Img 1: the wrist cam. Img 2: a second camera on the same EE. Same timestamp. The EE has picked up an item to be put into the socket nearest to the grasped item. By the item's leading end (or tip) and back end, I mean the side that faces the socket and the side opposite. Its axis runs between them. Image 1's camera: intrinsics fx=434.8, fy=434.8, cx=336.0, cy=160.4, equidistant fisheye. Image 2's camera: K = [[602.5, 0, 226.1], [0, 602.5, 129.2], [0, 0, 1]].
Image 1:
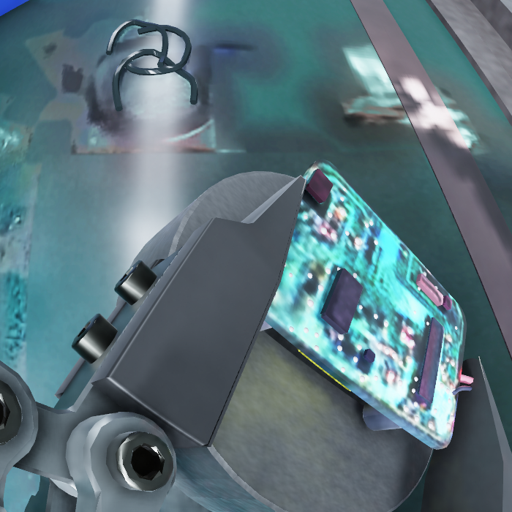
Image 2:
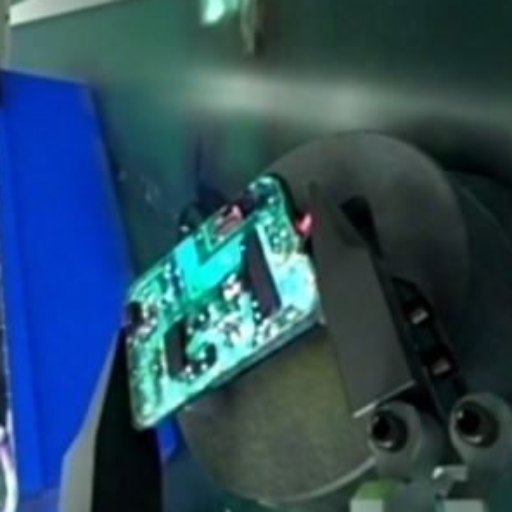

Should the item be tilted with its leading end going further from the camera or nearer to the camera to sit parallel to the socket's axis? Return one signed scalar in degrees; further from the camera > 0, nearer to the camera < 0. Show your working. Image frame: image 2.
Leading end at [263, 323]
20 mm back along its center line: [211, 302]
If it were straight, that would be at [209, 294]
The difference has a component of 4.6 px nearer to the camera
At about 2.31 px/mm, that's 4.6 / 2.31 = 2.0 mm
Its back end leans asin(2.0 / 20) = 6° that way, so its leading end points further from the camera
=> -6
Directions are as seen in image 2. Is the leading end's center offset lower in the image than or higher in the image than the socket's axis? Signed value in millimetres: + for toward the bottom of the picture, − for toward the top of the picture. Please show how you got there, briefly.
Leading end at [263, 323], socket at [292, 287]
Gap along the axis ≈ 5.0 mm
Pushed straight in, it lands at [276, 330]
Its miss has a component of 45.0 px toward the bottom of the picture
Scale that way ≈ 3.72 px/mm
Offset = 45.0 / 3.72 = 12.1 mm
=> 12.1
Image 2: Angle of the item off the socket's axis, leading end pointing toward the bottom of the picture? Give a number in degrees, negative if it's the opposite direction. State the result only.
-4
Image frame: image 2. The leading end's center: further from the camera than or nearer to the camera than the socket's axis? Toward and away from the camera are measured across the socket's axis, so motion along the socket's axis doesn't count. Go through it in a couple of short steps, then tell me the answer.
Image 2: leading end at [263, 323], socket at [292, 287]
Image 1: leading end at [323, 337], socket at [337, 335]
Let g be the gap along the axis, d the offset away from image 2's camera, and s the offset downward in image 2
s ≈ 12.1 mm
In image 2 it looks 2.2 mm out along the axis: 0.75 g + 0.66 d - 0.03 s = 2.2
In image 1 it looks -0.7 mm across the axis (down is positive): -0.98 d - 0.21 s = -0.7
Solving: g = 5.1 mm, d = -1.9 mm
=> nearer
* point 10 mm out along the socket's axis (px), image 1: [366, 323]
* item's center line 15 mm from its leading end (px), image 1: [370, 324]
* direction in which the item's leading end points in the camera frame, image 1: [-0.71, 0.45, 0.54]
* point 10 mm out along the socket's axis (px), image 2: [268, 273]
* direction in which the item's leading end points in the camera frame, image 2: [0.69, 0.45, 0.57]
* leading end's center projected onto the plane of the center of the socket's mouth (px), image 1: [308, 343]
